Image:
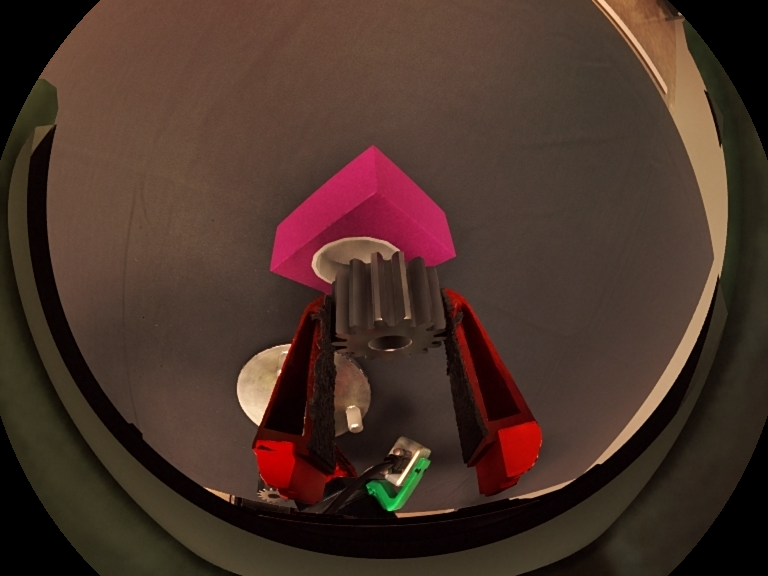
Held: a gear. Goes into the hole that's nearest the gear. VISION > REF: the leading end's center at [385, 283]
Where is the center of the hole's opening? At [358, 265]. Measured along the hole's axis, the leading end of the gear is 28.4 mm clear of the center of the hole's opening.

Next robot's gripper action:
Tilt the gear's back end 3.8° to the far side, pivoting on its leading end. Move the gear 12 mm left and 29 mm to the far side. Then push it straight in.
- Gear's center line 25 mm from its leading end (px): [390, 342]
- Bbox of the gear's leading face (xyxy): [332, 250, 437, 308]
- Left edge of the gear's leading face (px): [332, 286]
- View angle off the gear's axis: 57.5°
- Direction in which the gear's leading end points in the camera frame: [-0.06, -0.85, 0.53]
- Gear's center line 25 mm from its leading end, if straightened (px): [391, 344]
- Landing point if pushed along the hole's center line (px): [380, 229]
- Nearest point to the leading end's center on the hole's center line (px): [359, 314]
